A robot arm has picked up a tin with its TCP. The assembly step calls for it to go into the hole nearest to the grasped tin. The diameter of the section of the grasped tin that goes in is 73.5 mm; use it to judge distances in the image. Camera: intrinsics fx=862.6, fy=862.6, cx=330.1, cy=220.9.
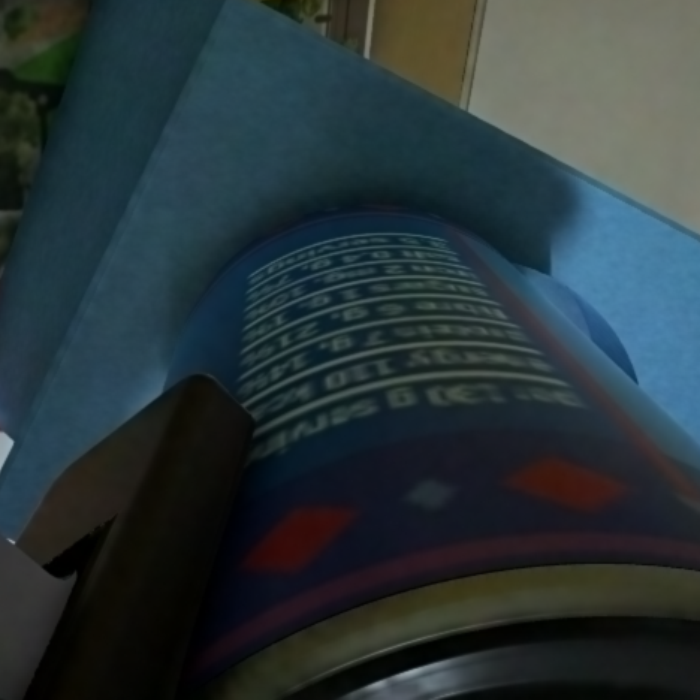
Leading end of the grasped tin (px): (364, 390)
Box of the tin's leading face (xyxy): [171, 203, 551, 561]
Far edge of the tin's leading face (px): (422, 549)
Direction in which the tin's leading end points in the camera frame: [-0.07, -0.21, 0.97]
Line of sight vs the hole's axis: 30°
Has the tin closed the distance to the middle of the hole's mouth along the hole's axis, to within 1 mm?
Yes
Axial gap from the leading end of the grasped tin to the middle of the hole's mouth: 0.9 mm
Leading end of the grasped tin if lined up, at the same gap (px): (451, 448)
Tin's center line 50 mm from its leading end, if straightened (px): (405, 546)
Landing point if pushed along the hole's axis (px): (364, 388)
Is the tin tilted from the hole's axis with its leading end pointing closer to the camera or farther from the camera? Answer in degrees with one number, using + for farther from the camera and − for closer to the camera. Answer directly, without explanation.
+1
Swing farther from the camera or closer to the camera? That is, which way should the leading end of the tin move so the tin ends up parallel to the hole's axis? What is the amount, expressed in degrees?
Closer, 1°
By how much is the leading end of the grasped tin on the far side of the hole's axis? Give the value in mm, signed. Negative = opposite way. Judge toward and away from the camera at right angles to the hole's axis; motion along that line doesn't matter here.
-17.8
